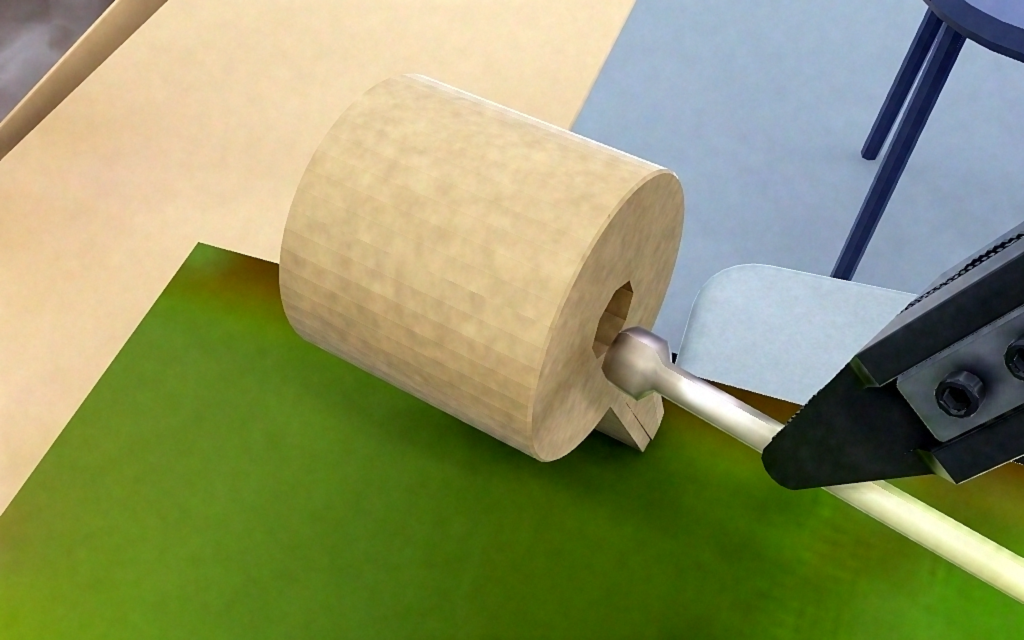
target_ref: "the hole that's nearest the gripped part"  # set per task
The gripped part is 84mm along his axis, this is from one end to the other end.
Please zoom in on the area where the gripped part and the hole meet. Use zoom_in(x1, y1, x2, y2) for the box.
zoom_in(450, 230, 790, 570)
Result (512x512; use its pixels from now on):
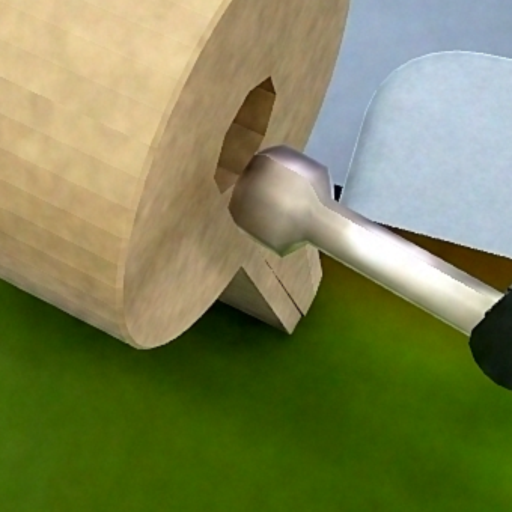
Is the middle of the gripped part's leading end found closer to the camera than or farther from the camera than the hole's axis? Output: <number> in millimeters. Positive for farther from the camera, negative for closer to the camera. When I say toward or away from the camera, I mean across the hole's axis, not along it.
-9.0
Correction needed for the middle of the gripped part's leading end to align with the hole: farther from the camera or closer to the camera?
farther
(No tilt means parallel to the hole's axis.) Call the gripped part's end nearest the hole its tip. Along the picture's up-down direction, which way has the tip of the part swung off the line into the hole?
Upward
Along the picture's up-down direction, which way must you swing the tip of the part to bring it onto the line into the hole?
Downward
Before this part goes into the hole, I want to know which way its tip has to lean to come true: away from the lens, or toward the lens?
Toward the lens
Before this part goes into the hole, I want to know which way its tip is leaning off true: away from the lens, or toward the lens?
Away from the lens
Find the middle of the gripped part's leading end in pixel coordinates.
(252, 182)
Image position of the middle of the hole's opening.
(245, 135)
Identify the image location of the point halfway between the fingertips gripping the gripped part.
(475, 364)
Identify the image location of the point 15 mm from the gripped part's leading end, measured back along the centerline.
(367, 247)
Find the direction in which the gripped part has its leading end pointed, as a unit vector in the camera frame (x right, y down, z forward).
[-0.77, -0.45, 0.44]
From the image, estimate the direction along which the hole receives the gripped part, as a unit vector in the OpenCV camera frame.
[-0.84, -0.39, 0.37]
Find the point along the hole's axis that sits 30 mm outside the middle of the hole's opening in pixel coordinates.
(484, 242)
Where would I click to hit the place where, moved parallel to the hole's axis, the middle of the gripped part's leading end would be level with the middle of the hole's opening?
(208, 162)
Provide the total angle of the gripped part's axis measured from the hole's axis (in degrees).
7
